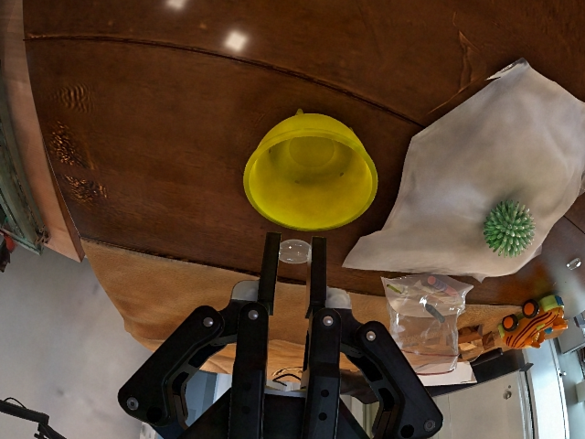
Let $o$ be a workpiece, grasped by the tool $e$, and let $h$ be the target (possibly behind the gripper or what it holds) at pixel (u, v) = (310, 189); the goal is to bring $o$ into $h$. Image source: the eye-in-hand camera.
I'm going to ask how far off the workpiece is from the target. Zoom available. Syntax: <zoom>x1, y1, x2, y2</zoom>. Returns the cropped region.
<zoom>170, 80, 460, 370</zoom>
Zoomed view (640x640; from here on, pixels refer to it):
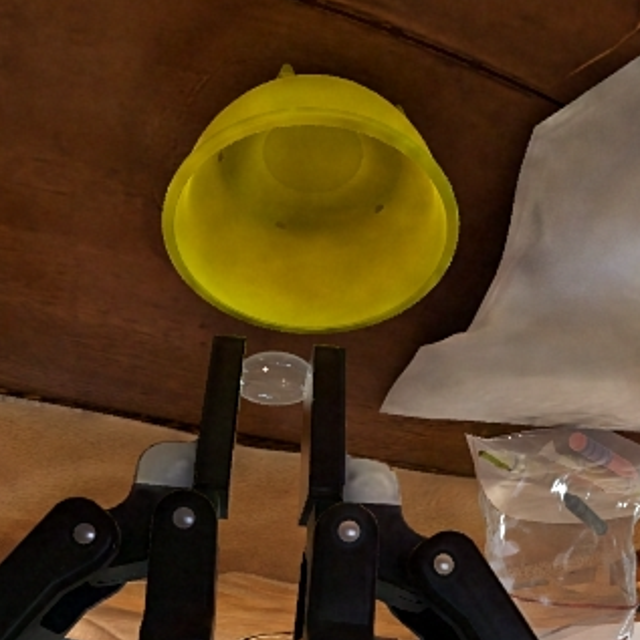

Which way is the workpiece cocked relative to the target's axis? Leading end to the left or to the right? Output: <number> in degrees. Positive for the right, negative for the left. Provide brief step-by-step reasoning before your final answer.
Leading end at (275, 359)
10 mm back along its center line: (274, 397)
If it were straight, that would be at (273, 394)
The difference has a component of 0.3 px to the right
At about 4.37 px/mm, that's 0.3 / 4.37 = 0.1 mm
Its back end leans asin(0.1 / 10) = 1° that way, so its leading end points to the left
Answer: -1

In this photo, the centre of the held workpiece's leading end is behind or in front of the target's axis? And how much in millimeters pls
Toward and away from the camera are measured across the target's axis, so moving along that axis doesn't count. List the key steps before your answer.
Leading end at (275, 359), target at (310, 242)
Gap along the axis ≈ 3.9 mm
Pushed straight in, it lands at (276, 346)
Its miss has a component of 104.6 px away from the viewer
Scale that way ≈ 3.06 px/mm
Offset = 104.6 / 3.06 = 34.2 mm
Answer: behind, 34.2 mm

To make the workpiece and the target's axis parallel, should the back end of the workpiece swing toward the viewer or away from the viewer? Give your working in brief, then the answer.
If it were straight, the workpiece would be seen about 53° from end-on
It's seen about 61° from end-on
Its back end leans 61 - 53 = 8° away from the viewer, so its leading end points toward the viewer
Answer: toward
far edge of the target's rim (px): (304, 330)
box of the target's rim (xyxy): [173, 126, 447, 328]
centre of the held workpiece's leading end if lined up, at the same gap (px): (310, 255)
